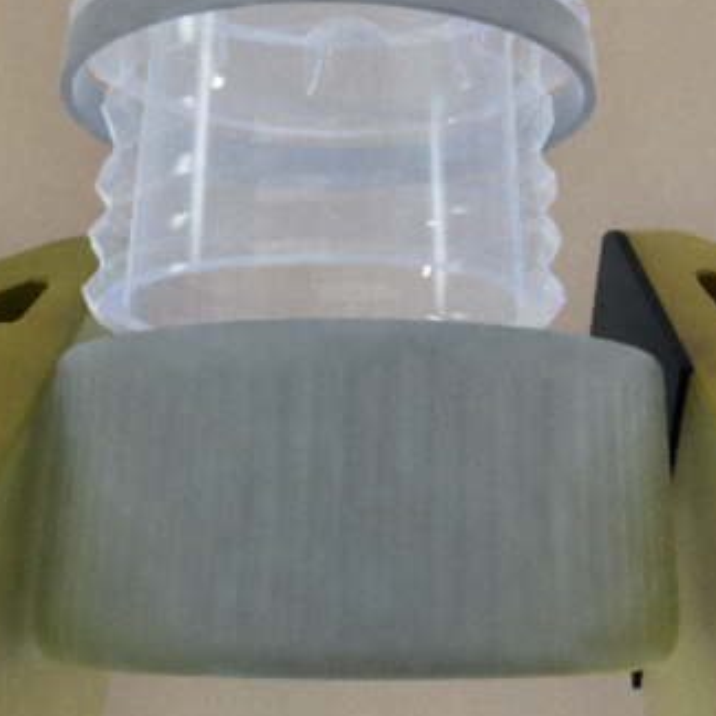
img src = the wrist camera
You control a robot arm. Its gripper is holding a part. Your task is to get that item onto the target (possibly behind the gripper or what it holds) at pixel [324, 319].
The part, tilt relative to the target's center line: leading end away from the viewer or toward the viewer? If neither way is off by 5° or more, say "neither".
neither
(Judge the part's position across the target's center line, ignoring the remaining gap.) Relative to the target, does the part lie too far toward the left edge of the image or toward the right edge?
It lies too far toward the right edge.
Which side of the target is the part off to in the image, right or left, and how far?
Right, 2.2 mm
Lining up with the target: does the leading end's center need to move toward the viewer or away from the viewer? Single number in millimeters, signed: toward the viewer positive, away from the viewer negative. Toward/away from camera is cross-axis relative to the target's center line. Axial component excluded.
-0.1
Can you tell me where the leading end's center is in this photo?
[361, 370]
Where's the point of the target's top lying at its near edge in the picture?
[322, 257]
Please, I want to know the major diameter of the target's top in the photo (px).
485
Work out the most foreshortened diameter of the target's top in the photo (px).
106
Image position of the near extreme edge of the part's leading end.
[367, 317]
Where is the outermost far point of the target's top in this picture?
[326, 364]
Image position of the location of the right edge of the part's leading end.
[655, 374]
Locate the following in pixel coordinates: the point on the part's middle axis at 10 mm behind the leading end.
[358, 562]
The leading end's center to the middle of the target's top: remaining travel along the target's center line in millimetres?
2.9 mm
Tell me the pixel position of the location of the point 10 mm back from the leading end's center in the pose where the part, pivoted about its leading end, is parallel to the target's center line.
[359, 562]
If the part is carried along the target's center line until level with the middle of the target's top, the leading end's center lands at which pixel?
[362, 319]
